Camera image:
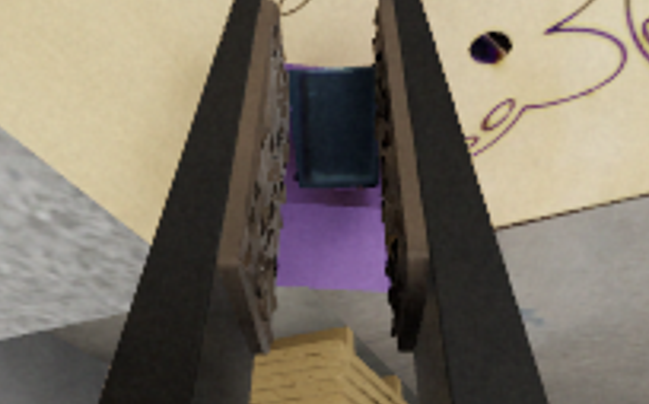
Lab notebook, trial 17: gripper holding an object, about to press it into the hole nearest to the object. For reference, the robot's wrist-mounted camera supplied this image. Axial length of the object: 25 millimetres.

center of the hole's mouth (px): (337, 181)
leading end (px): (339, 186)
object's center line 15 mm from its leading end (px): (334, 117)
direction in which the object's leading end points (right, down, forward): [0.06, 0.92, 0.38]
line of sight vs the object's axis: 55.6 degrees
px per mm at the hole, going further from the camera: 3.9
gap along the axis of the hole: 0.52 cm
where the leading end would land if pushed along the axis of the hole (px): (335, 201)
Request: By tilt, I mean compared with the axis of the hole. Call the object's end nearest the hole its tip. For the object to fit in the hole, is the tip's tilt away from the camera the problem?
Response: No
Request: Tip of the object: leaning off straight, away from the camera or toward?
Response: Toward
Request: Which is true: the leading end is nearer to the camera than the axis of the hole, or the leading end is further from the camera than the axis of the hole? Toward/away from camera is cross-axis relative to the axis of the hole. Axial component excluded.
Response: nearer
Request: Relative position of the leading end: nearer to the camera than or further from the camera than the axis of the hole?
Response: nearer
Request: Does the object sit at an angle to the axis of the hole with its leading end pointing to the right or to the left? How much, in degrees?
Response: 14.2 degrees right
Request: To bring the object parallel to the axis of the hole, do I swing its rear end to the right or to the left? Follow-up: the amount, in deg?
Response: 14.2 degrees right
